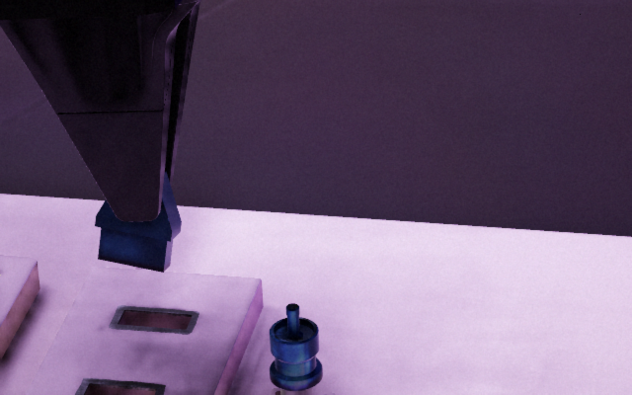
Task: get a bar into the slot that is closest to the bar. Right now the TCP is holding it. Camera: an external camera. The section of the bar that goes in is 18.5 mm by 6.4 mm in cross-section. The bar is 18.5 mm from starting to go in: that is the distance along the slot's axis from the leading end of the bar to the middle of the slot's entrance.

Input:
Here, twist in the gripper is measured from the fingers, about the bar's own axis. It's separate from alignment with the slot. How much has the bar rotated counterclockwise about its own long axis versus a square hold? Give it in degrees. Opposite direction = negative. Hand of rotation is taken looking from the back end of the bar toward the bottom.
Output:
-6
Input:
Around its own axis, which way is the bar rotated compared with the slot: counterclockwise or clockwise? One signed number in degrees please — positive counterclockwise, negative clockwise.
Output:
-2
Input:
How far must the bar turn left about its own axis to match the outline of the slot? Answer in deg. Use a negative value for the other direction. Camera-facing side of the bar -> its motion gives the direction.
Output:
-2
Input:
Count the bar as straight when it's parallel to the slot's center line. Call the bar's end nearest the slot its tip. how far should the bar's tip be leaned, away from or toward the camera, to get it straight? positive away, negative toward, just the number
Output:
+11°
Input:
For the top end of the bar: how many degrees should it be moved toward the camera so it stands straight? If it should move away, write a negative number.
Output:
+11°
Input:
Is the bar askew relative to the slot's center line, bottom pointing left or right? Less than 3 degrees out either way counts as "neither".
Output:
left
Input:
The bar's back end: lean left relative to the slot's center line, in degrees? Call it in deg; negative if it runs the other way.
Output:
-11
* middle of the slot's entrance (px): (155, 319)
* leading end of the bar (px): (134, 262)
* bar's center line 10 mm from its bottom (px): (137, 227)
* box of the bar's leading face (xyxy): [97, 252, 170, 272]
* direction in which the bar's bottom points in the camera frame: [-0.13, 0.94, 0.30]
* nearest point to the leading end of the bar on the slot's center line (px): (150, 261)
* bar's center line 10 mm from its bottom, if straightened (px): (131, 230)
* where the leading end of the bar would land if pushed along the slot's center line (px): (139, 320)
